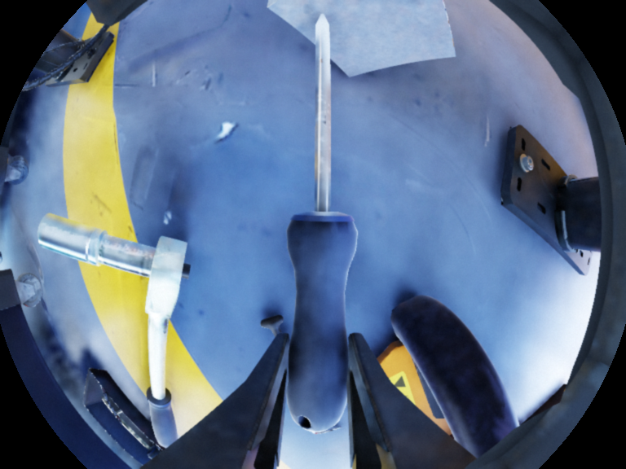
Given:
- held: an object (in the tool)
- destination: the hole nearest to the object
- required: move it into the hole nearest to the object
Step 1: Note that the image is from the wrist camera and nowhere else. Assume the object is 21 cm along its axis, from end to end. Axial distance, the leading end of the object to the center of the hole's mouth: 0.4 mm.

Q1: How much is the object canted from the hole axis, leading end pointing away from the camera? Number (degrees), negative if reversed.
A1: -4
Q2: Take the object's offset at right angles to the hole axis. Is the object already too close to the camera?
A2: No
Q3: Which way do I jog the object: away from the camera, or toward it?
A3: toward
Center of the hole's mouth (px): (308,8)
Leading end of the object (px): (322,14)
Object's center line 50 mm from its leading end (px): (322,98)
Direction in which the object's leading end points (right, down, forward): [0.01, -0.99, -0.13]
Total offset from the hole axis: 7.2 mm
